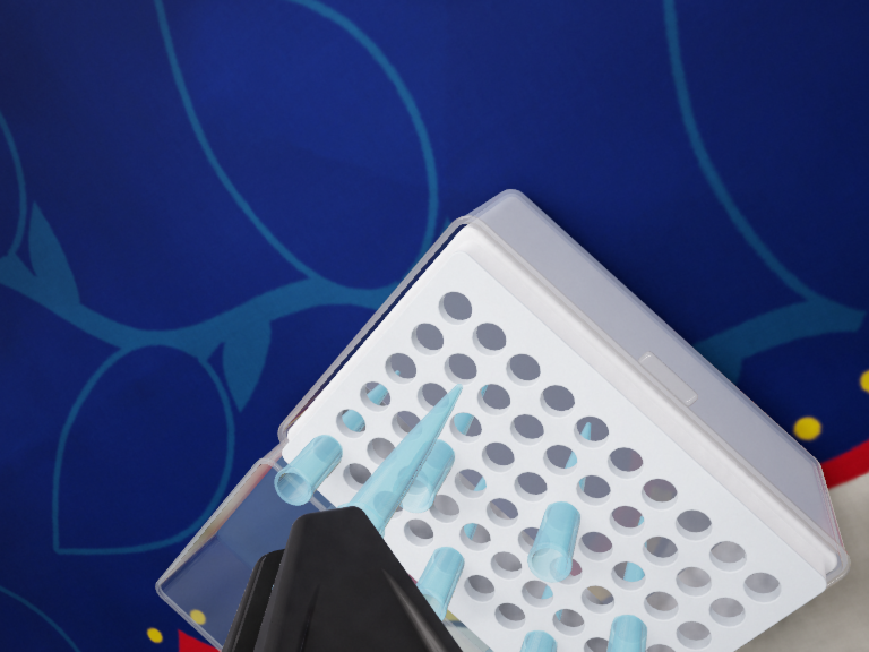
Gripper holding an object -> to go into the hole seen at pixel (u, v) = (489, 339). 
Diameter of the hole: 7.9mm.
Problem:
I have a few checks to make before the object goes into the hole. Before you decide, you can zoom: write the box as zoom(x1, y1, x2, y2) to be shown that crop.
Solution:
zoom(390, 310, 600, 520)
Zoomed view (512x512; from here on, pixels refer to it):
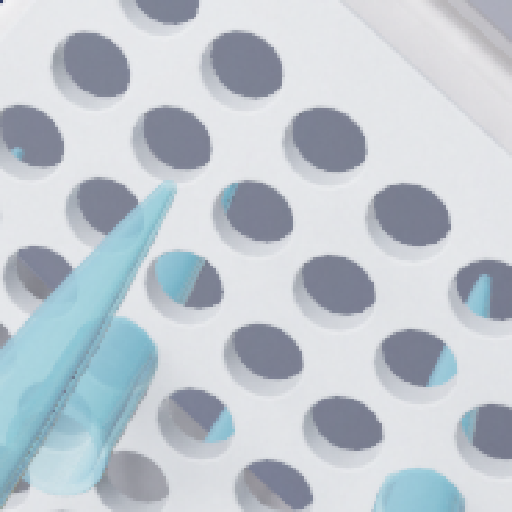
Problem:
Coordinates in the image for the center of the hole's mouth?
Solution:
(241, 72)
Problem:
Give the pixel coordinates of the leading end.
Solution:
(169, 187)
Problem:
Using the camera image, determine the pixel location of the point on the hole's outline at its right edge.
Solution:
(283, 76)
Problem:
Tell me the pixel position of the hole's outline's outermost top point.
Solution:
(242, 32)
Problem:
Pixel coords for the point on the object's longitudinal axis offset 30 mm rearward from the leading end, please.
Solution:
(46, 358)
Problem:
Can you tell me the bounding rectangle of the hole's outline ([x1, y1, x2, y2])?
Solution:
[200, 32, 283, 112]
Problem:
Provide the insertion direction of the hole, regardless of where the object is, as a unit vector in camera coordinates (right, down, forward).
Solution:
[0.30, -0.32, 0.90]
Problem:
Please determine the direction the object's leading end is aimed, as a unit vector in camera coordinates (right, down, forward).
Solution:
[0.33, -0.36, 0.88]
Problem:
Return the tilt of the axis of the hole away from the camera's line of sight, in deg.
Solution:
24.2°
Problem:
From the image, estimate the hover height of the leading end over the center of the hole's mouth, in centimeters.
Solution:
1.93 cm
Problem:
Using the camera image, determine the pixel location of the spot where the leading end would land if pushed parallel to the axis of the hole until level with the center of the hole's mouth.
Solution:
(225, 109)
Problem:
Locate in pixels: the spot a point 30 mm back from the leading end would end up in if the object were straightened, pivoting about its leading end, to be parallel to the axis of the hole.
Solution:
(57, 343)
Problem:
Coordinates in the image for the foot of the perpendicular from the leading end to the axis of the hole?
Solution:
(186, 147)
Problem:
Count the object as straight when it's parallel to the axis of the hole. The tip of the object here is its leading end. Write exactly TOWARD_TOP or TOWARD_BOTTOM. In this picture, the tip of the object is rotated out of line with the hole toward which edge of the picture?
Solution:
TOWARD_TOP
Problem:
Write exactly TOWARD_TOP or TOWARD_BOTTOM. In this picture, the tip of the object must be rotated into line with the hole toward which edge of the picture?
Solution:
TOWARD_BOTTOM
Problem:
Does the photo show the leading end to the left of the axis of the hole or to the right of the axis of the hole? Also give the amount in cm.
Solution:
left, 0.15 cm
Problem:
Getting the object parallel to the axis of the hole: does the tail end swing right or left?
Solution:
right
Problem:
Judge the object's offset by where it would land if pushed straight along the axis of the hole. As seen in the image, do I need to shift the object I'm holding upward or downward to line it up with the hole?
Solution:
upward
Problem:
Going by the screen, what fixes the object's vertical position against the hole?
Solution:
Bring it higher
